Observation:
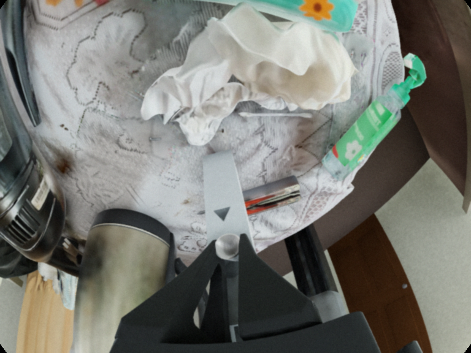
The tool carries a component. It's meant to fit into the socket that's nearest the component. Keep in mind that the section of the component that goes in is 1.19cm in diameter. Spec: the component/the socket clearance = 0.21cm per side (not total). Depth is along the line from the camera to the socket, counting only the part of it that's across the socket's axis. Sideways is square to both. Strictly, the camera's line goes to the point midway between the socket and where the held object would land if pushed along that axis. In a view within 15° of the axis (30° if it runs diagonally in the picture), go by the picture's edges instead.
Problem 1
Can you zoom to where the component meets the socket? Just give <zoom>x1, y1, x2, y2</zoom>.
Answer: <zoom>190, 220, 290, 320</zoom>
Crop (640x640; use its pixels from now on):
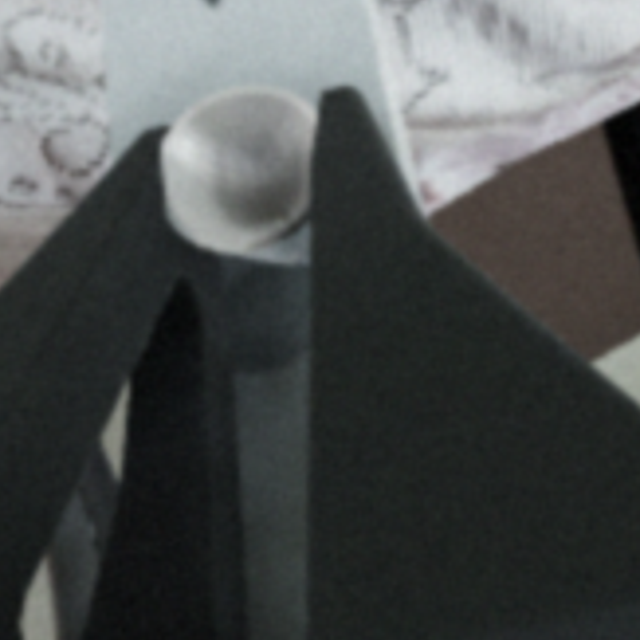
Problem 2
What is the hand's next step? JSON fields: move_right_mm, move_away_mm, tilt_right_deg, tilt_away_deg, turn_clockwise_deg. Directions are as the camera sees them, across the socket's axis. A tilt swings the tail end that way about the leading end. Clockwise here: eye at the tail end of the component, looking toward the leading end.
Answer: {"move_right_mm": -6.0, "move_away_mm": -3.2, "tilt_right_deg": 1, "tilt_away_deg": 2, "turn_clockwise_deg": 0}
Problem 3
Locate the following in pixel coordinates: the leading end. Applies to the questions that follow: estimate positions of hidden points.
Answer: (291, 237)
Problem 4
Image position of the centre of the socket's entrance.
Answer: (255, 295)
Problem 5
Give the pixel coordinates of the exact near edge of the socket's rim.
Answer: (296, 360)
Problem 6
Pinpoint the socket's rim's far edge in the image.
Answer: (217, 233)
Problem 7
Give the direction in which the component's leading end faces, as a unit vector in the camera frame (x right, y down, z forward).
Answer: [0.21, 0.67, 0.71]
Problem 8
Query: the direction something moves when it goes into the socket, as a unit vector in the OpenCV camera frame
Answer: [0.21, 0.70, 0.68]
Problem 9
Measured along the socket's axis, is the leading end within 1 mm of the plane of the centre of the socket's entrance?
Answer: Yes
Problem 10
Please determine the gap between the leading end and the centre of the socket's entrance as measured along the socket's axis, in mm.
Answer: 0.6
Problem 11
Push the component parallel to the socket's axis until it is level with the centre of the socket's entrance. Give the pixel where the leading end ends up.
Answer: (292, 239)
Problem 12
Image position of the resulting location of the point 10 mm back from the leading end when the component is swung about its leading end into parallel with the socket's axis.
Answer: (268, 197)
